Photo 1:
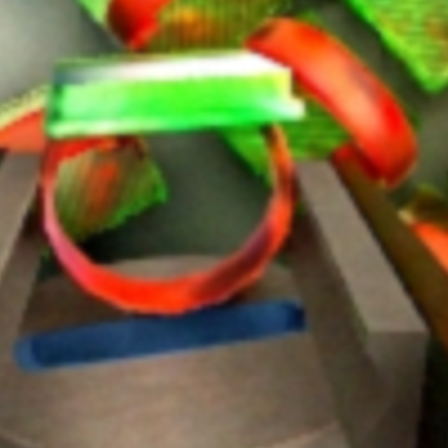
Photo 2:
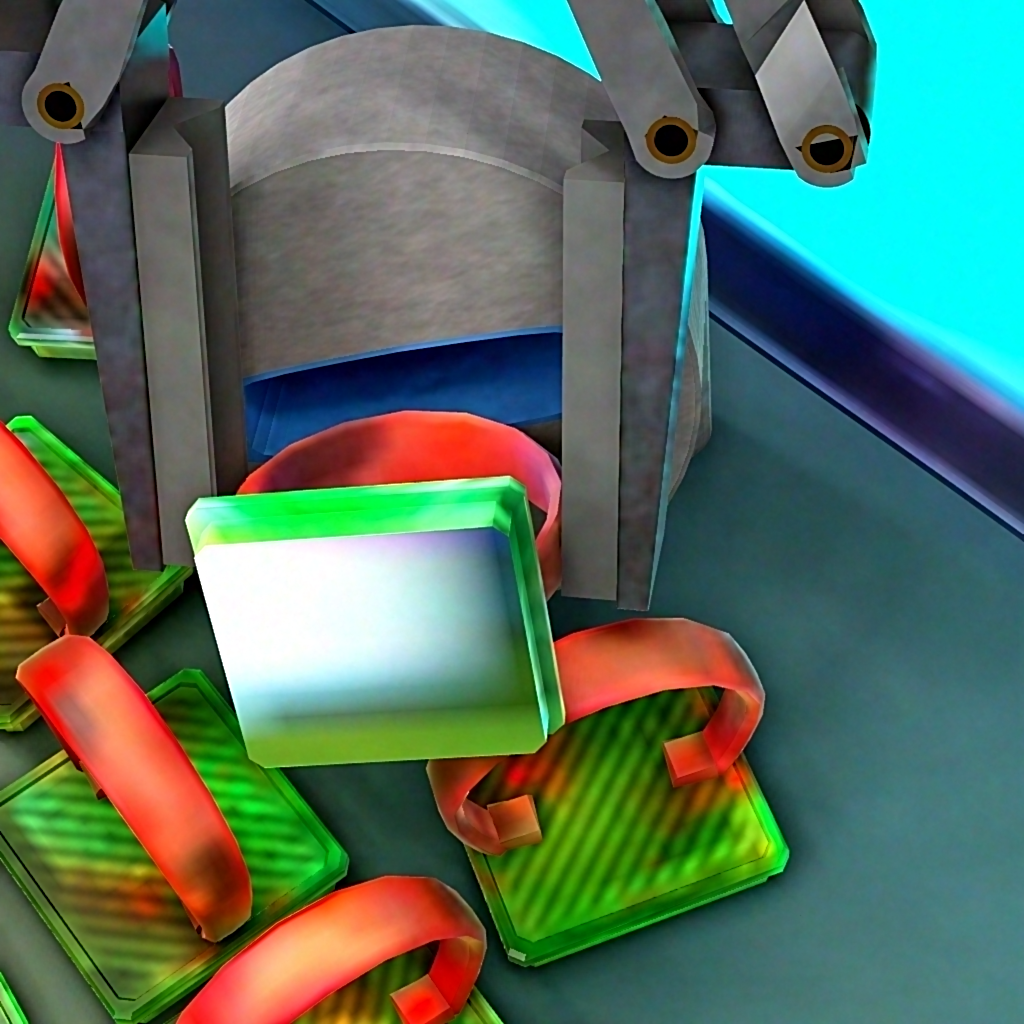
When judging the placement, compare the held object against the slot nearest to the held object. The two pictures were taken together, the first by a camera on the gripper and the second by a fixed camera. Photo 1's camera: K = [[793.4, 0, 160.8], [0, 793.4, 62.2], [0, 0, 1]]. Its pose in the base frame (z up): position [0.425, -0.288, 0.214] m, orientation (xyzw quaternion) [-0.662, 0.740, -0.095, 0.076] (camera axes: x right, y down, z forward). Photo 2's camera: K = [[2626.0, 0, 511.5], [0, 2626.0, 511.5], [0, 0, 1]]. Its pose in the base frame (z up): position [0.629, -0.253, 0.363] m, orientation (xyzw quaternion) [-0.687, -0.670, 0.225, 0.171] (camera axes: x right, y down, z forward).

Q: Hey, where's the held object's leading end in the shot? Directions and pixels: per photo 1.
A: [172, 306]
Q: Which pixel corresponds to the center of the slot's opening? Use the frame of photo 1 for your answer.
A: [172, 331]
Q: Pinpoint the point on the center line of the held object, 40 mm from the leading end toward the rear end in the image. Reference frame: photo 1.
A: [162, 105]
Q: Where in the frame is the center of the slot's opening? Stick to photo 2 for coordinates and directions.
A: [414, 395]
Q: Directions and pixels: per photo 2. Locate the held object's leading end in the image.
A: [414, 440]
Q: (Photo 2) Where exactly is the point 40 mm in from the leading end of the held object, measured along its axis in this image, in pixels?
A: [381, 614]
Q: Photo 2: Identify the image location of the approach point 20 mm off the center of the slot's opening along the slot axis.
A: [398, 479]
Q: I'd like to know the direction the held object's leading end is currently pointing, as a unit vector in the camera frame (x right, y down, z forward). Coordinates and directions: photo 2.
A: [0.08, -0.60, 0.80]
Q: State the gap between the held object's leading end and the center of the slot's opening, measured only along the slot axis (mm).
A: 2.3 mm
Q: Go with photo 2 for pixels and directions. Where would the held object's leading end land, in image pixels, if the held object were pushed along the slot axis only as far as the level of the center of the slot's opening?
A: [416, 431]
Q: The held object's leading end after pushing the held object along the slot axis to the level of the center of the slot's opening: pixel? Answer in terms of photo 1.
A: [172, 317]
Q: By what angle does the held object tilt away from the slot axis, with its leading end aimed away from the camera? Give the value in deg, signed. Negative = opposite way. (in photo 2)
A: 1
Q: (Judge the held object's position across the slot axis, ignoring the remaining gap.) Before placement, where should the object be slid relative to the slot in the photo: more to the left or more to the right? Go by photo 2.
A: It should be slid more to the left.
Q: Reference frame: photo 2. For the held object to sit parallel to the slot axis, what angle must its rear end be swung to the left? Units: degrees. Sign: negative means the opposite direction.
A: 0
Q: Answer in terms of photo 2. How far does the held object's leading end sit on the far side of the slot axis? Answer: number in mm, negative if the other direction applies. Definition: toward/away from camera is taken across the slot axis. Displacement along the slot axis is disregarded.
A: 6.2
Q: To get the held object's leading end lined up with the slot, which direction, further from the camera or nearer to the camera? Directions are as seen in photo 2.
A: Nearer
